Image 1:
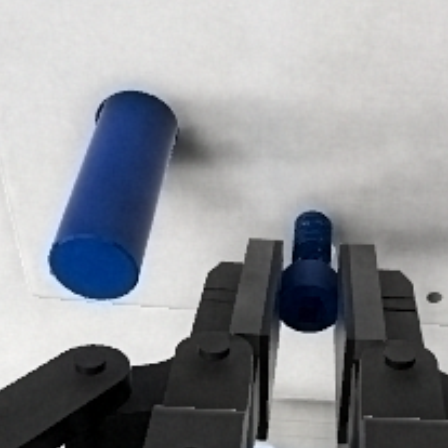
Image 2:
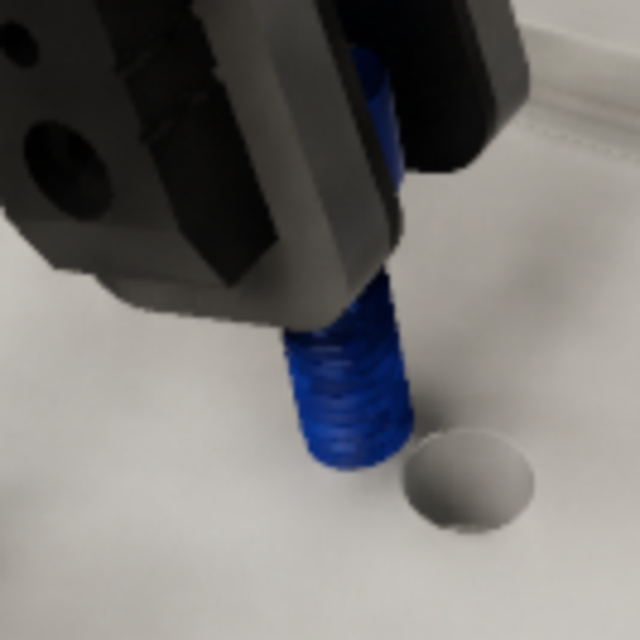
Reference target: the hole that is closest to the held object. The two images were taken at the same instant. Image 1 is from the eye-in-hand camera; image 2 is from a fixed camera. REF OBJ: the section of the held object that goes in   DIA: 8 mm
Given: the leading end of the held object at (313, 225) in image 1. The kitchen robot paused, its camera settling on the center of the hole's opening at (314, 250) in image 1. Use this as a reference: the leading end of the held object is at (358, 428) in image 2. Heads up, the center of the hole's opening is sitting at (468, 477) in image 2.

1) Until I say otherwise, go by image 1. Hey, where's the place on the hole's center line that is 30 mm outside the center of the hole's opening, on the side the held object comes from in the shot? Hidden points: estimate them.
(307, 354)

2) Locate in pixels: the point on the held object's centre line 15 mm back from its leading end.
(310, 267)

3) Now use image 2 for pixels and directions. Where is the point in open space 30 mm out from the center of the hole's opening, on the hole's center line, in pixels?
(458, 114)

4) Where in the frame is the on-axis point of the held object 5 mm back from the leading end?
(347, 371)

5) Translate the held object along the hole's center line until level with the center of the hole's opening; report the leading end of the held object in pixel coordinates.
(358, 436)

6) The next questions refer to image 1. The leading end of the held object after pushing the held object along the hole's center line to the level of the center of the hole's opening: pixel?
(313, 222)

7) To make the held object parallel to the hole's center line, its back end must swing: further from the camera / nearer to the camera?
Further

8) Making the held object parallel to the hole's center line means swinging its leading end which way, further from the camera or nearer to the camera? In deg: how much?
7° nearer

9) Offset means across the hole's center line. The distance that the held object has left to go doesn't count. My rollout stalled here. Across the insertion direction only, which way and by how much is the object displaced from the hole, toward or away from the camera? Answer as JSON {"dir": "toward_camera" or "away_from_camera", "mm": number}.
{"dir": "toward_camera", "mm": 8}

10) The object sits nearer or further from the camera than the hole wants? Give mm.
Nearer, 8 mm.

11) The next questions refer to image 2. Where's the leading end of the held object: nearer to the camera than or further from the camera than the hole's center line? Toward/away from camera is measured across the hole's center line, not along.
Further

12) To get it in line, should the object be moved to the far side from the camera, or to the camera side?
To the camera side, 4 mm.
